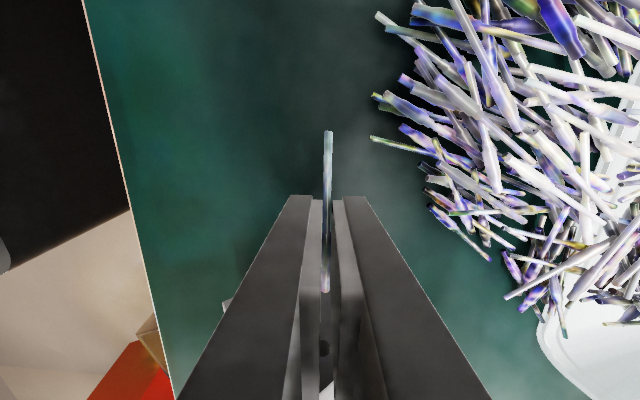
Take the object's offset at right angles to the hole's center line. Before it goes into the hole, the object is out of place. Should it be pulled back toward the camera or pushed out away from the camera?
Pulled back
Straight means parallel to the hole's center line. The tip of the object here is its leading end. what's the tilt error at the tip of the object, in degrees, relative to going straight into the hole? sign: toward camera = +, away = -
+4°
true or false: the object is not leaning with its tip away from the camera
true
